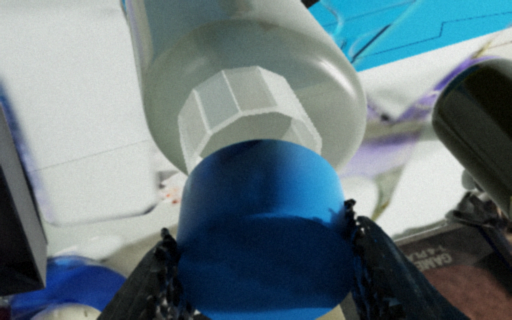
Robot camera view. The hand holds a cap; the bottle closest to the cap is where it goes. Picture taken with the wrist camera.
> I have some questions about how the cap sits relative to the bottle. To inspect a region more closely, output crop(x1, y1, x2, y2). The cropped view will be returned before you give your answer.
crop(100, 30, 390, 320)
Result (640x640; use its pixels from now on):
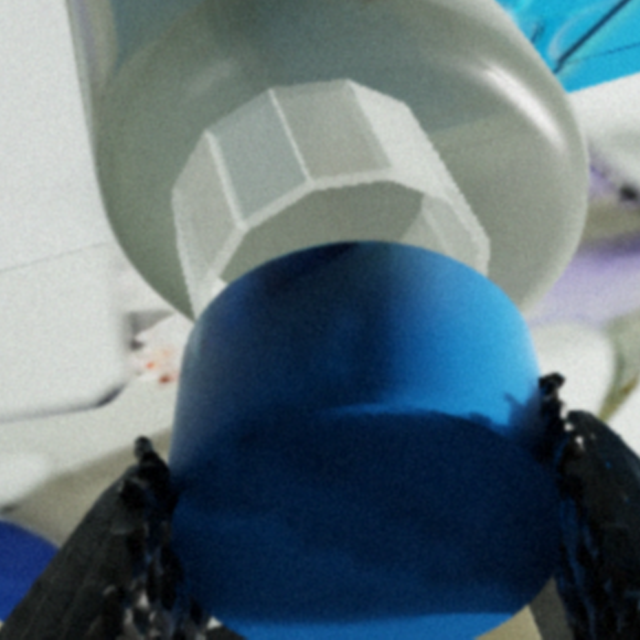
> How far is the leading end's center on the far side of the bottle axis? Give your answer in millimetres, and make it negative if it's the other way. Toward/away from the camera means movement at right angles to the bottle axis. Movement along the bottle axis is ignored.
7.2
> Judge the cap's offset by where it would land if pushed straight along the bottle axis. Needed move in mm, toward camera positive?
7.2 mm
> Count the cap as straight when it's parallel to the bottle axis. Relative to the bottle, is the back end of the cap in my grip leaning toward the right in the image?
No
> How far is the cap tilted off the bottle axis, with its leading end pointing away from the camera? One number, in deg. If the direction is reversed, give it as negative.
7
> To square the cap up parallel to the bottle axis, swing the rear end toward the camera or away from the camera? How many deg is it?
7° away
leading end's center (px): (359, 385)
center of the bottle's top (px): (347, 296)
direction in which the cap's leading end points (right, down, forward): [-0.03, -0.61, 0.79]
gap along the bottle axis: 6.0 mm
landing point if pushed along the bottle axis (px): (344, 347)
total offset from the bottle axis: 7.5 mm
